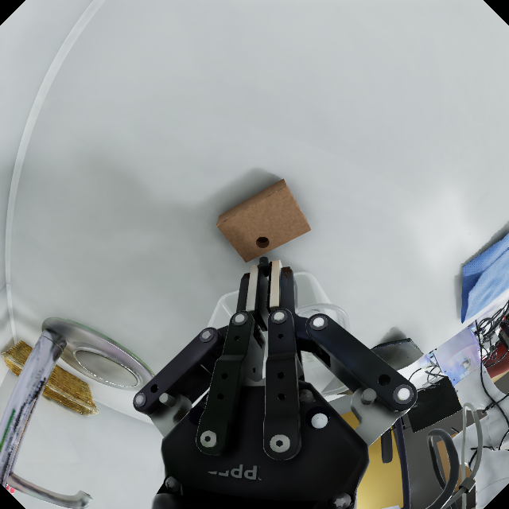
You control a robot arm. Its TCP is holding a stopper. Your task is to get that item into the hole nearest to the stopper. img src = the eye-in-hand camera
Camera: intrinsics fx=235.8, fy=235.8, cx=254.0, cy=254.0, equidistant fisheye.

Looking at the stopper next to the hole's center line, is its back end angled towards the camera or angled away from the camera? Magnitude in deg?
away, 8°

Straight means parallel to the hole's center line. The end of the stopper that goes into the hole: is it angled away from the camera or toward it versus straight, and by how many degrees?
Toward the camera, 8°

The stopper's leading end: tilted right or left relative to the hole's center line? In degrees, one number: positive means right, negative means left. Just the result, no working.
-2

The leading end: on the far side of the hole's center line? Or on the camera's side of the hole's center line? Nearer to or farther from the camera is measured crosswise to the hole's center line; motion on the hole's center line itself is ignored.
far side

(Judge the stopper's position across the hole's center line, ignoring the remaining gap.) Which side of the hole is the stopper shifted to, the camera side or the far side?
The far side, 4.9 mm.
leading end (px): (263, 259)
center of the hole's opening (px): (262, 242)
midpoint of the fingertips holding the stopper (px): (269, 272)
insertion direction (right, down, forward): [-0.01, -0.58, 0.82]
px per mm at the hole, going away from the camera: 1.3
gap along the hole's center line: 11.8 mm
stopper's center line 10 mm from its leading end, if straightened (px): (264, 269)
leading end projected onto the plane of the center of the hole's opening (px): (262, 248)
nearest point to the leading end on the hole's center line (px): (263, 252)
